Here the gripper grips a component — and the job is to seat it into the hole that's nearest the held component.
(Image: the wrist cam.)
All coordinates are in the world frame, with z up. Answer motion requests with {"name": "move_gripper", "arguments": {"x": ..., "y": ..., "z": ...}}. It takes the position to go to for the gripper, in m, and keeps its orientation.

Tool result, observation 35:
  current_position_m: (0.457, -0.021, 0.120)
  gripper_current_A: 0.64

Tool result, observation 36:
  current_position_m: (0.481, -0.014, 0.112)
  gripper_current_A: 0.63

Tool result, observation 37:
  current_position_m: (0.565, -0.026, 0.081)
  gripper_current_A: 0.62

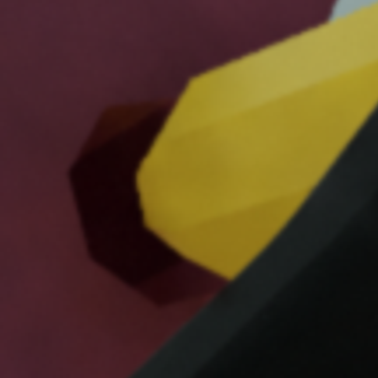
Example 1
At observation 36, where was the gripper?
(0.481, -0.014, 0.112)
